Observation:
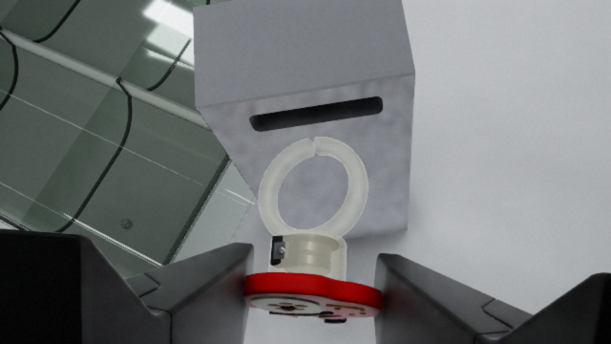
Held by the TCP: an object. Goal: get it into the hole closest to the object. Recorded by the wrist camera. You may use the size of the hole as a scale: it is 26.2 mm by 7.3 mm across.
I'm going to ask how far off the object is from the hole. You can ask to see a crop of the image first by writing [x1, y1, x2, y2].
[180, 30, 480, 330]
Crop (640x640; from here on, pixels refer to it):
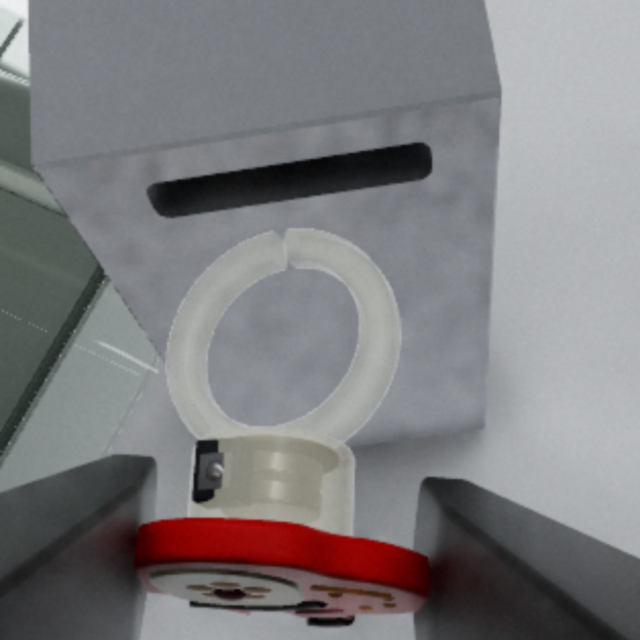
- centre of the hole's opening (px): (289, 181)
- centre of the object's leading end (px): (286, 234)
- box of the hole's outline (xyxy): [141, 140, 432, 219]
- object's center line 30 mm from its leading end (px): (268, 545)
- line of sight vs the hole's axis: 62 degrees
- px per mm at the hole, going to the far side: 5.1
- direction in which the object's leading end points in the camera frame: [0.06, -0.91, 0.40]
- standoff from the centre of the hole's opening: 2.5 mm
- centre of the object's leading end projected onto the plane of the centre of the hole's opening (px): (283, 210)

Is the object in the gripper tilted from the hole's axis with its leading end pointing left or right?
right

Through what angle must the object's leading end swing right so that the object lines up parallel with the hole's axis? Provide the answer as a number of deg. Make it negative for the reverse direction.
-9

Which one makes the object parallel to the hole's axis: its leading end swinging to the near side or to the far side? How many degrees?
near side, 1 degree

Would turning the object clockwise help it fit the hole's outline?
Yes.

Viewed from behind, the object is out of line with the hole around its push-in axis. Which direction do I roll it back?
Clockwise

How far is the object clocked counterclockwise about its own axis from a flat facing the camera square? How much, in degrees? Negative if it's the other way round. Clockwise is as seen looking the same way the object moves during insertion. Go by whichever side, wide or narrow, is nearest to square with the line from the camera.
26

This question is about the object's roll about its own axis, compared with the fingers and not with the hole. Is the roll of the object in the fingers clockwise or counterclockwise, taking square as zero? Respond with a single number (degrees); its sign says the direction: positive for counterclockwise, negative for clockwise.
27

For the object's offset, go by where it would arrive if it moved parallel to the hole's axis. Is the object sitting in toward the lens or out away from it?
out

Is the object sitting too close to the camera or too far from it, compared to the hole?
Too far
